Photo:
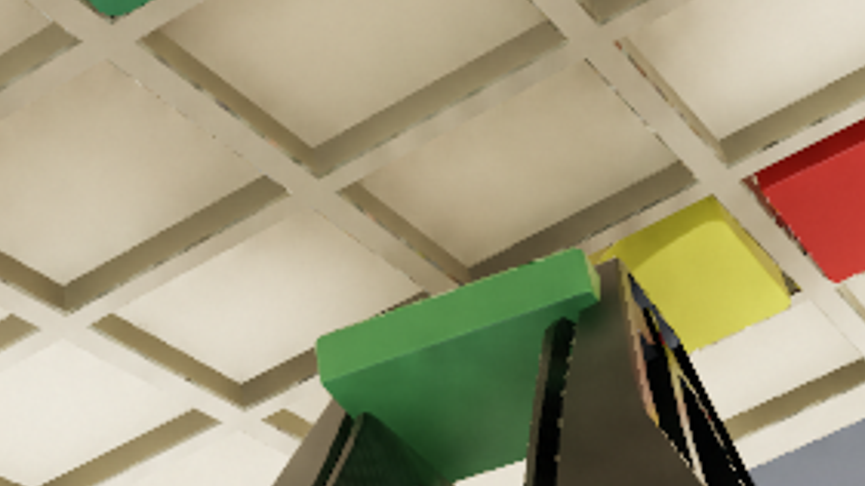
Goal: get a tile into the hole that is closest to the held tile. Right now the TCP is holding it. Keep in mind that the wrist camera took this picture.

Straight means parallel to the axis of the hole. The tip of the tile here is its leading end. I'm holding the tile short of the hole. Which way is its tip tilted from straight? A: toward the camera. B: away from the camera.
B
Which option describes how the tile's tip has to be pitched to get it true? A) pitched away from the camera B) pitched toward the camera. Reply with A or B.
B
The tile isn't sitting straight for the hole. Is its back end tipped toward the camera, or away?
Toward
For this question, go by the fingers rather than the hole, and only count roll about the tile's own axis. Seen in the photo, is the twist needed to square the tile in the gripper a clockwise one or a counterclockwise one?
It's a counterclockwise twist.
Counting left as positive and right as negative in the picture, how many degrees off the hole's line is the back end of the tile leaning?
2.8°
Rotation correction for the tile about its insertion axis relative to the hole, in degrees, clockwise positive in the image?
-10.0
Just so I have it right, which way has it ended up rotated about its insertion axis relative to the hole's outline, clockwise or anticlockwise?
Clockwise
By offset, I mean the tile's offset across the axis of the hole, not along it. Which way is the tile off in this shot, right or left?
It's off to the left.
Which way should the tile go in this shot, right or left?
It should go right.
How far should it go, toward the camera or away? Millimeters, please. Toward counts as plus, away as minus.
+1.5 mm
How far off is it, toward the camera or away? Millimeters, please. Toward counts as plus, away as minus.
-1.5 mm
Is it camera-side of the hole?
No.
